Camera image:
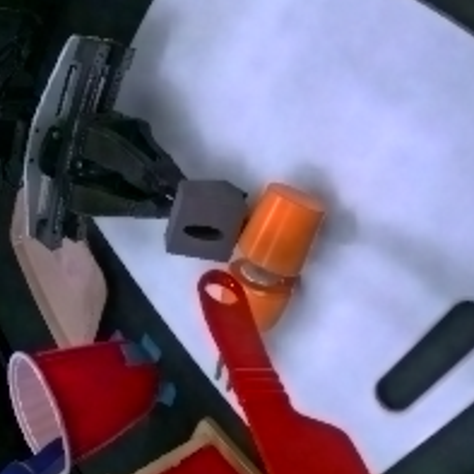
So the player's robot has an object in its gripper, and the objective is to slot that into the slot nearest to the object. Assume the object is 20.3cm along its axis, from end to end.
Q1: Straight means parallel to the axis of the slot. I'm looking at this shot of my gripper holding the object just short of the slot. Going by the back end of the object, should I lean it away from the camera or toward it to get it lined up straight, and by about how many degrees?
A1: Toward the camera, 7°
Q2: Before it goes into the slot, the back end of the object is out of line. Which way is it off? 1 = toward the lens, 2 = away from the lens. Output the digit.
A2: 2
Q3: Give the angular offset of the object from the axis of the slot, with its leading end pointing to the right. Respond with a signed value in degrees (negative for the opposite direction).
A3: -5
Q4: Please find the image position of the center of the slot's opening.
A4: (204, 232)
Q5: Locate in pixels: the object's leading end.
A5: (213, 273)
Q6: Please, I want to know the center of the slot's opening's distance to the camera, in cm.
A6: 25.8 cm
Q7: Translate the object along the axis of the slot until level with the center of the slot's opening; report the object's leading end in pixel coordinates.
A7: (201, 227)
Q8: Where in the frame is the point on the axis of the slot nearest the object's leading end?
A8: (216, 279)
